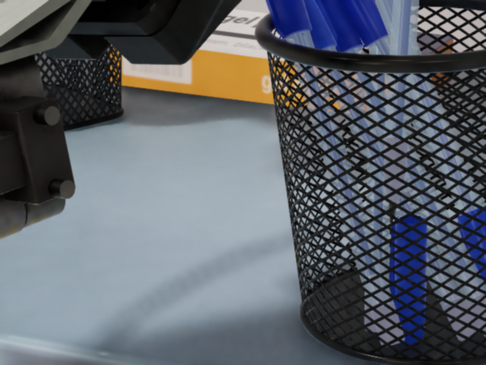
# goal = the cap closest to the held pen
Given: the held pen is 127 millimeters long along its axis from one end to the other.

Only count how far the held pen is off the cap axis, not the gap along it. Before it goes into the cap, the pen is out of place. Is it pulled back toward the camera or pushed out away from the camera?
Pulled back
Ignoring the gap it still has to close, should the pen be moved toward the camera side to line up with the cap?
No
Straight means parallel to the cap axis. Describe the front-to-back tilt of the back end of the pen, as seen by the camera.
Leaning away from the camera
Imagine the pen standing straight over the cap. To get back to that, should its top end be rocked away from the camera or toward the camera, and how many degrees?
Toward the camera, 16.0 degrees.
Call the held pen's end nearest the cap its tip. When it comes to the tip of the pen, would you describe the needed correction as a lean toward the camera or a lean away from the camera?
Away
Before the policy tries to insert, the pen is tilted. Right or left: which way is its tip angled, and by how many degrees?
Left, 3.7 degrees
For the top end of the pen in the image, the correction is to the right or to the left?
left
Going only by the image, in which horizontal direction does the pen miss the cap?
Leftward
